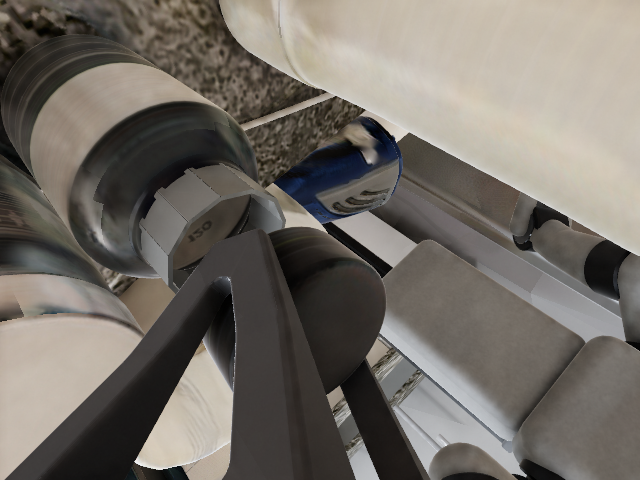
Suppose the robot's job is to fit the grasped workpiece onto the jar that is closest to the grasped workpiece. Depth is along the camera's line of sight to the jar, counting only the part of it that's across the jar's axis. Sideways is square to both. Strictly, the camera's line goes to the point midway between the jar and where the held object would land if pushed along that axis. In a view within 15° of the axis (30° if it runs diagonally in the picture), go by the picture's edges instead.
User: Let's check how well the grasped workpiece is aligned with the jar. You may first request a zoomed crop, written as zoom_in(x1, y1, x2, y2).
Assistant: zoom_in(90, 140, 370, 420)
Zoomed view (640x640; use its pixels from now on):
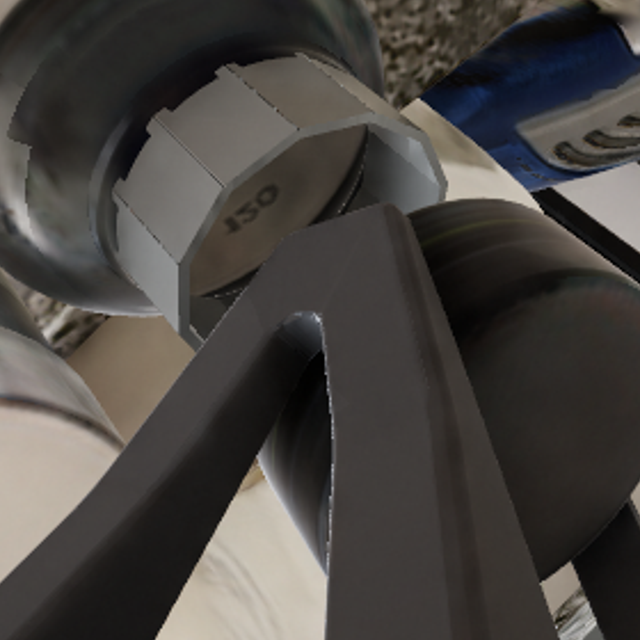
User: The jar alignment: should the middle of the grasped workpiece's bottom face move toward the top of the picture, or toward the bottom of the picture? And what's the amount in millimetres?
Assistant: Up, 0.6 mm
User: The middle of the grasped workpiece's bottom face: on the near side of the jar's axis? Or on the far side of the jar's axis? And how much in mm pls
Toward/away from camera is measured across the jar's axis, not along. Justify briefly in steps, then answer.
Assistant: Leading end at (431, 365), jar at (323, 253)
Gap along the axis ≈ 20.0 mm
Pushed straight on, it lands at (340, 276)
Its miss has a component of 28.4 px to the far side
Scale that way ≈ 4.8 px/mm
Offset = 28.4 / 4.8 = 5.9 mm
Answer: Far side, 5.9 mm
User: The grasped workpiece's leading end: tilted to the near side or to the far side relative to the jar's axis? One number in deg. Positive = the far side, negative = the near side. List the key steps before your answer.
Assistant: If it were straight, the grasped workpiece would be seen about 59° from end-on
It's seen about 46° from end-on
Its tail end leans 59 - 46 = 13° to the near side, so its leading end points to the far side
Answer: +13
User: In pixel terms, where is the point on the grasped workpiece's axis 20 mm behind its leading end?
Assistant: (519, 462)
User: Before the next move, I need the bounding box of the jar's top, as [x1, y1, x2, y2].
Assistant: [177, 114, 446, 377]
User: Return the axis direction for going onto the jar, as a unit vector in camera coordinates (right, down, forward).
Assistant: [-0.66, -0.52, 0.53]
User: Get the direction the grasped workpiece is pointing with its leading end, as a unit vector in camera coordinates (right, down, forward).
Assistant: [-0.55, -0.44, 0.71]
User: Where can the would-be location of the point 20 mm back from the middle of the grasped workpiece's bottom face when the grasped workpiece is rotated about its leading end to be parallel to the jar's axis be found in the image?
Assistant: (539, 470)
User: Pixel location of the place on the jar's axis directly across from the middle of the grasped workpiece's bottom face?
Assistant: (416, 343)
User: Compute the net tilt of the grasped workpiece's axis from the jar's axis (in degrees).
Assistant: 13 deg
